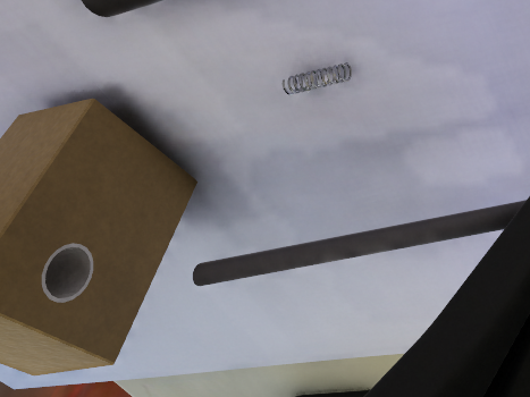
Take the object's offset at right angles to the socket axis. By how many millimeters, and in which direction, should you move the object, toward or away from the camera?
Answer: 2.6 mm toward the camera
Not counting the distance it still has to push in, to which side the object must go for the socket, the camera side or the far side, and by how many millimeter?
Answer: To the camera side, 2.6 mm.
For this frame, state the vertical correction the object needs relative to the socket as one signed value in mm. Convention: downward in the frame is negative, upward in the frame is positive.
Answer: +4.7 mm
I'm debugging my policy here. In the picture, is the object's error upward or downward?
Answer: Downward
